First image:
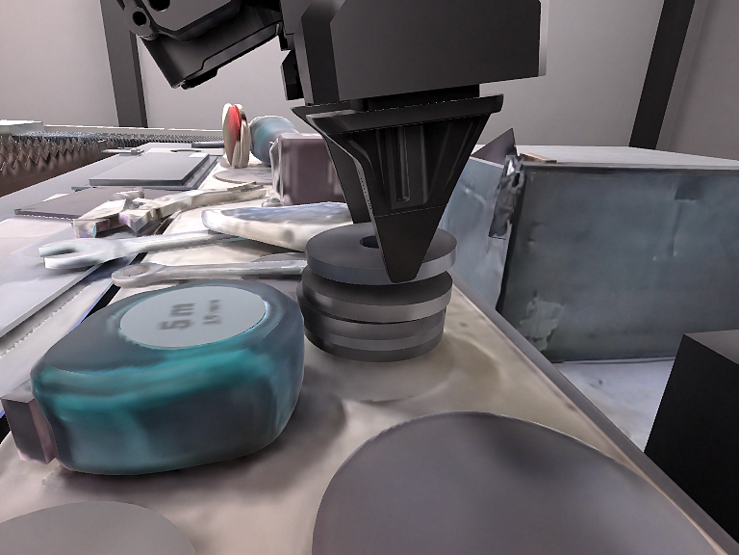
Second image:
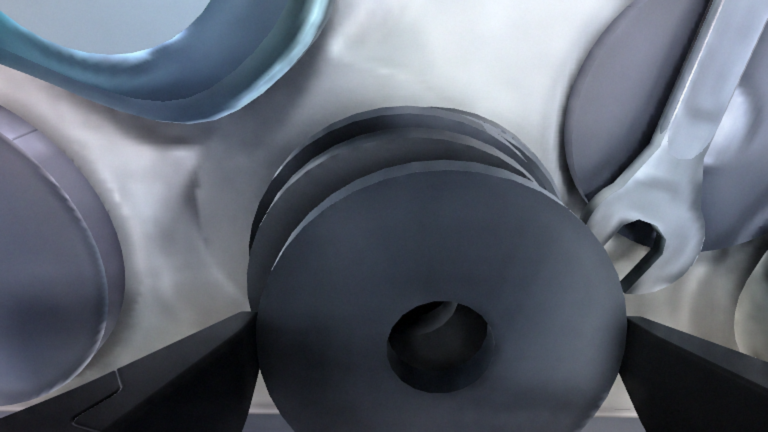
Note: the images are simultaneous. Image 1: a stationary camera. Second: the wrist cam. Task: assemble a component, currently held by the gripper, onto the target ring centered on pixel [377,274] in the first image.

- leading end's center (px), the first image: [381, 255]
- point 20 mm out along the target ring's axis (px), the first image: [379, 235]
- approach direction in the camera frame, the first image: [-0.04, 0.93, 0.36]
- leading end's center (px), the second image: [436, 328]
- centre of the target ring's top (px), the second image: [410, 296]
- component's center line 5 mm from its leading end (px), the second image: [439, 341]
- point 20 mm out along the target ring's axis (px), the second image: [415, 354]
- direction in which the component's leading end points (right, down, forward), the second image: [0.00, -0.33, 0.94]
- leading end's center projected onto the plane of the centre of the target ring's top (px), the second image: [433, 307]
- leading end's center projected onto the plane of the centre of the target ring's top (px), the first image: [380, 270]

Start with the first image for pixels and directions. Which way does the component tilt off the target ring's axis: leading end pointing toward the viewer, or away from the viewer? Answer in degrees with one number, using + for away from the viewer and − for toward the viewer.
+1

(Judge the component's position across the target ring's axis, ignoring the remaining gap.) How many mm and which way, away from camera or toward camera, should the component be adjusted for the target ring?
6 mm toward the camera.

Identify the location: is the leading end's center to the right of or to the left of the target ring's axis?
right

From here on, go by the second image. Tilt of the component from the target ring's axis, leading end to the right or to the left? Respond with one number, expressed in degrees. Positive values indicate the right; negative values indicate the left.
-1
